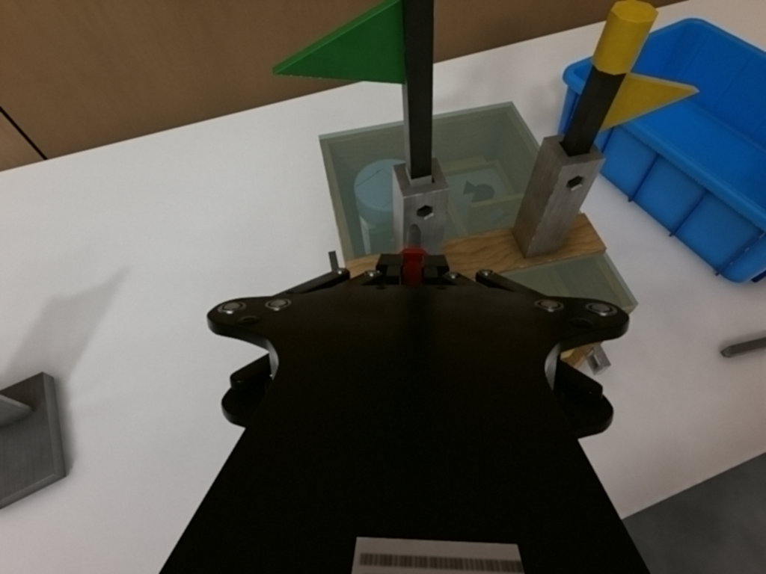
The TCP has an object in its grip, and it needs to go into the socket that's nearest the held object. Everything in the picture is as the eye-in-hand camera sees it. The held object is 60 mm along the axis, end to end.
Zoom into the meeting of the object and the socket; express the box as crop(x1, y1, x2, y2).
crop(350, 170, 470, 290)
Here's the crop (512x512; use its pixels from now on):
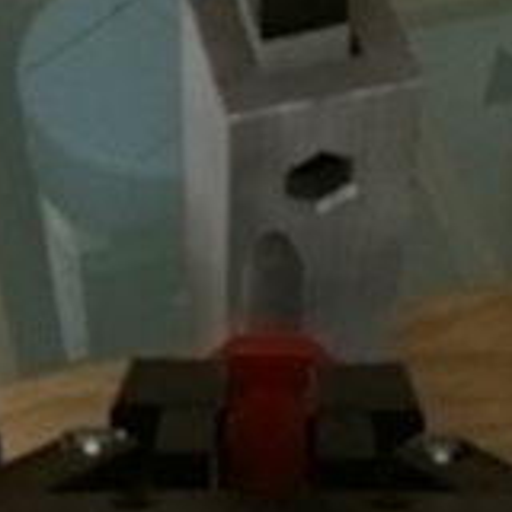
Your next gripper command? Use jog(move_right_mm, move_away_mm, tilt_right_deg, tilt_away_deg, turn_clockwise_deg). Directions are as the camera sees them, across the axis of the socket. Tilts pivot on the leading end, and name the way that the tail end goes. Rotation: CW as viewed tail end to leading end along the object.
jog(6.5, -2.0, 11, 21, 0)
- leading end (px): (274, 242)
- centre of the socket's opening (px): (321, 182)
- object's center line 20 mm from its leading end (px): (271, 358)
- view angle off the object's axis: 33°
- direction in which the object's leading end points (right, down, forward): [0.07, -0.65, 0.75]
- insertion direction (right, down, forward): [-0.22, -0.82, 0.52]
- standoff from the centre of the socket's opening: 3.8 mm
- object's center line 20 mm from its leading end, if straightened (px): (327, 396)
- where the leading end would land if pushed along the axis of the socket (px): (265, 215)
